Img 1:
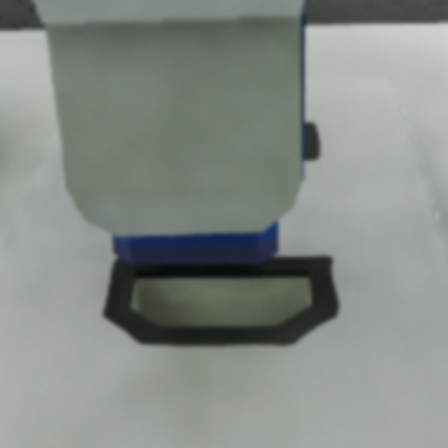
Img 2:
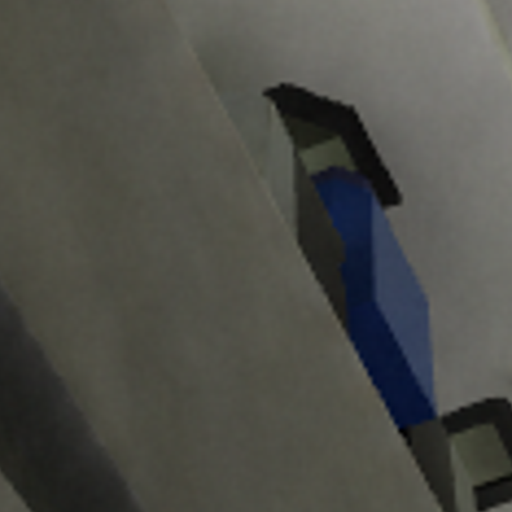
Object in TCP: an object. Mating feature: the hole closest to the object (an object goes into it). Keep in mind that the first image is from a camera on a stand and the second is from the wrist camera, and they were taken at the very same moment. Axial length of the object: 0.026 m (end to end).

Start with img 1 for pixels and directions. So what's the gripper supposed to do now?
Shift the object 2.1 mm right and 3.4 mm toward the camera. Then push it straight in.
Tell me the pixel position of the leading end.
(196, 243)
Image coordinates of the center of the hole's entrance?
(220, 297)
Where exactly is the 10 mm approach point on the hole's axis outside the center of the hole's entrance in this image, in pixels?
(216, 210)
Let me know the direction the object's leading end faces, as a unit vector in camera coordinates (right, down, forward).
[0.02, 0.90, 0.44]
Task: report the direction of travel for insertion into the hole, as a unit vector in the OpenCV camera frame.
[0.03, 0.90, 0.44]
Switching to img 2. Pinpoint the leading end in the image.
(288, 225)
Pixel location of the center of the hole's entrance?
(249, 181)
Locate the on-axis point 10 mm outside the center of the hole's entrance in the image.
(246, 240)
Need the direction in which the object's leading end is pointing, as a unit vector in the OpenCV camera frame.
[0.01, -0.46, 0.89]
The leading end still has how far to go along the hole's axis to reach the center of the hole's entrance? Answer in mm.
4.4 mm
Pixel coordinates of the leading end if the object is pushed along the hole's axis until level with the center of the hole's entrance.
(288, 199)
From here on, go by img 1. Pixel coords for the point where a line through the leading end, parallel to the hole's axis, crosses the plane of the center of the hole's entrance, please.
(198, 280)
